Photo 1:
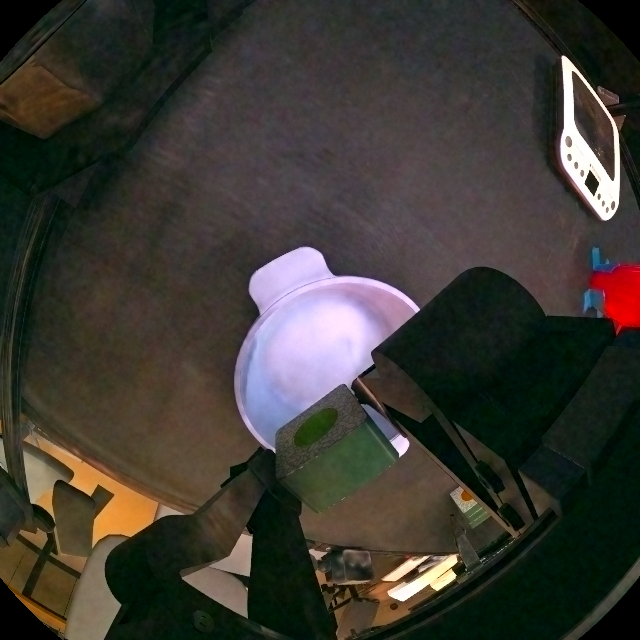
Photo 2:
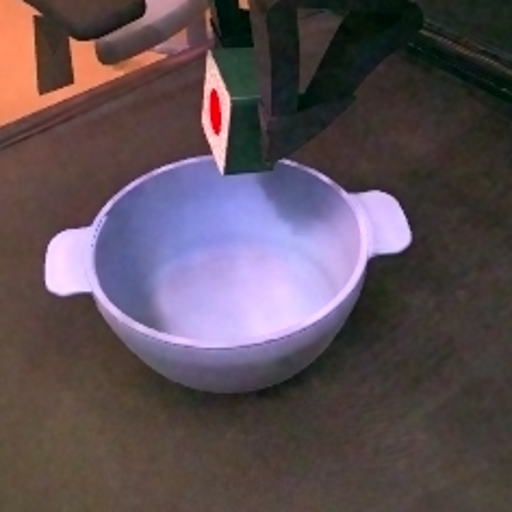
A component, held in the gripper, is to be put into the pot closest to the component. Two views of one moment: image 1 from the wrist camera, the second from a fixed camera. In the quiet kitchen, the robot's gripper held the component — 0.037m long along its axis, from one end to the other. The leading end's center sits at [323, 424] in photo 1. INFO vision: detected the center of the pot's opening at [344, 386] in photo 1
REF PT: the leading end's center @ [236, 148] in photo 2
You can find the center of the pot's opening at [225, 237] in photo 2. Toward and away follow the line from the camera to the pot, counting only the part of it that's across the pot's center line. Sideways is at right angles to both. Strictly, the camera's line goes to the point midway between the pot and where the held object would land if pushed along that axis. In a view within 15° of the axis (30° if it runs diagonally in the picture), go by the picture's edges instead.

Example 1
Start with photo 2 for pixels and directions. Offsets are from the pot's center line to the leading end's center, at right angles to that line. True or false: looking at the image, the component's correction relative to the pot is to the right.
False

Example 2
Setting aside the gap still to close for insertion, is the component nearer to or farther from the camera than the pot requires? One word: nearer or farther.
farther

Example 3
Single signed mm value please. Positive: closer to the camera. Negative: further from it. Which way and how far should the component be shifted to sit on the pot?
16.7

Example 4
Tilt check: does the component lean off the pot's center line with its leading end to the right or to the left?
left

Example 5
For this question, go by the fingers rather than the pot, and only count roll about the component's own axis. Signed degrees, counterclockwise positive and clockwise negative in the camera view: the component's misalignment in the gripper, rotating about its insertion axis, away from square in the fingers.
-3°

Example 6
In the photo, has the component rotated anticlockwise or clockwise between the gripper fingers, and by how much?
It has rotated 3° clockwise between the fingers.

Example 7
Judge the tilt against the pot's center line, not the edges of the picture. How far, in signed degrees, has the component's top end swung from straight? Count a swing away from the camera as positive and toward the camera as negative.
-2°

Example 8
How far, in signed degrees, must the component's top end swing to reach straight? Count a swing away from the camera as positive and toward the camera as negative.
+2°
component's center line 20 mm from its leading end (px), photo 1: [331, 446]
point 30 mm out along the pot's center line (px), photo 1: [360, 415]
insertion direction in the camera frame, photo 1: [-0.17, -0.24, 0.95]
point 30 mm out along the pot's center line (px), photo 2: [219, 183]
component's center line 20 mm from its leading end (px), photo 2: [241, 108]
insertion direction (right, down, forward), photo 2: [0.06, 0.73, 0.68]
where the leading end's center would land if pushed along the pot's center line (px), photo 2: [241, 211]
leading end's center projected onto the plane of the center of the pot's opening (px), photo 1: [311, 388]
